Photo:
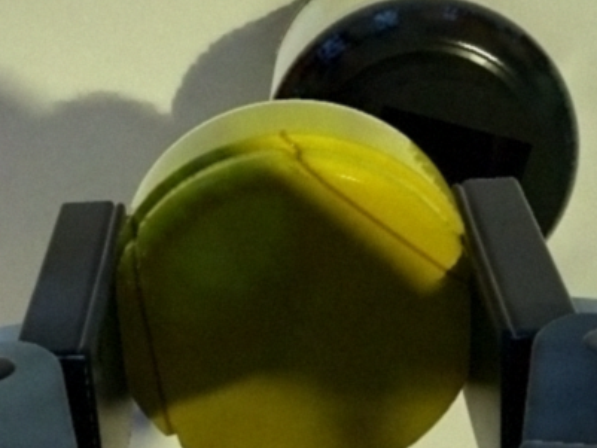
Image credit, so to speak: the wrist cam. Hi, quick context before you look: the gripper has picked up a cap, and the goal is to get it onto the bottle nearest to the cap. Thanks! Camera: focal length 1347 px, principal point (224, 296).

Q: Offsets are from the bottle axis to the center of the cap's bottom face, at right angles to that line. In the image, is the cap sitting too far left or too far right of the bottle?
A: Left

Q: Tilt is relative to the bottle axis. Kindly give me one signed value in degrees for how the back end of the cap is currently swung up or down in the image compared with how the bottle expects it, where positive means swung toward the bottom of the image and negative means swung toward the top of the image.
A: +9°
